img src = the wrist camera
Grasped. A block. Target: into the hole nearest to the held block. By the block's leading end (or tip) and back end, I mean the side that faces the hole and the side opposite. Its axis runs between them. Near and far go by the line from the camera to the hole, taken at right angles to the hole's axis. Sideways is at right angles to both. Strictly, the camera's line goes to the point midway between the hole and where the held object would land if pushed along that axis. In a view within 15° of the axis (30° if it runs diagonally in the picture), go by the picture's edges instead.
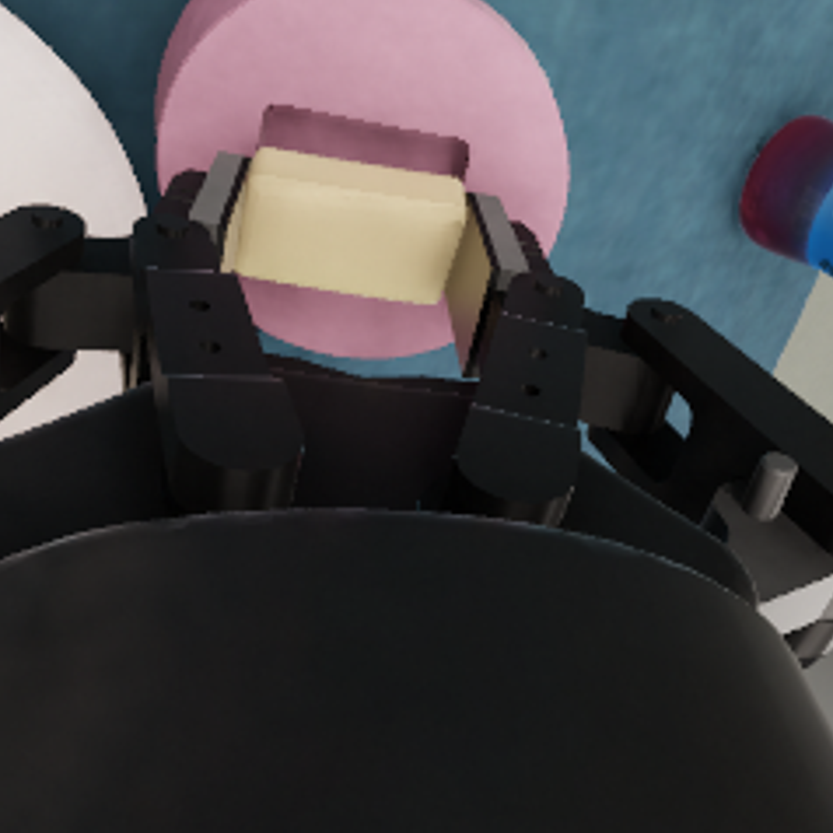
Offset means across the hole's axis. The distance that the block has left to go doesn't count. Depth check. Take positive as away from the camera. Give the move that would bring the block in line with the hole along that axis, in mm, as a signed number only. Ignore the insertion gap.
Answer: -3

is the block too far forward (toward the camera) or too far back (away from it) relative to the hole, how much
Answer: too far back, 3 mm

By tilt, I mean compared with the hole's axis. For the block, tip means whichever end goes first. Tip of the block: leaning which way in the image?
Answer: Left

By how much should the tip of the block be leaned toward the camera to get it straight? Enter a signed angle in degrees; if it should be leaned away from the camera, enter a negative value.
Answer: -9°

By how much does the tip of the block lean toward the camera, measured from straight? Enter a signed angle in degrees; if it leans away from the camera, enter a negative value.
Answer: 9°

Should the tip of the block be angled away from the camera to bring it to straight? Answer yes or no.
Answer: yes
